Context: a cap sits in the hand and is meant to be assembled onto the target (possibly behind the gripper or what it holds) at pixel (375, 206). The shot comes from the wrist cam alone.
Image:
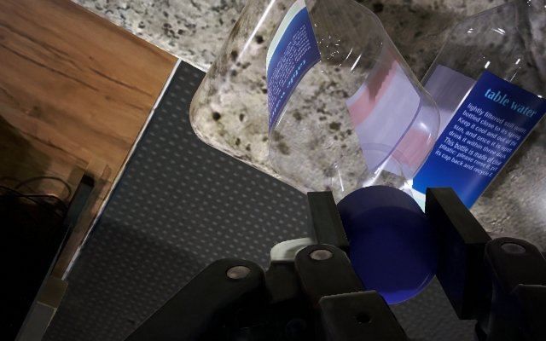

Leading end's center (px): (375, 232)
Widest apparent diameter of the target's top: 77 px
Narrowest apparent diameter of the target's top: 61 px
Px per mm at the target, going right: 3.1
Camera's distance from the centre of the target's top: 18.5 cm
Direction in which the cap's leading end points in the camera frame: [-0.02, -0.32, 0.95]

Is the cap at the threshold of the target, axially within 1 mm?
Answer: No
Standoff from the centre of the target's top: 13.4 mm
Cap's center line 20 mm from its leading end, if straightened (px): (388, 276)
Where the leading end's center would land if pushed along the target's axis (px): (367, 207)

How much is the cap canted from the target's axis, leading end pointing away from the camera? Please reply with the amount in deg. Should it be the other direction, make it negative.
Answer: 12
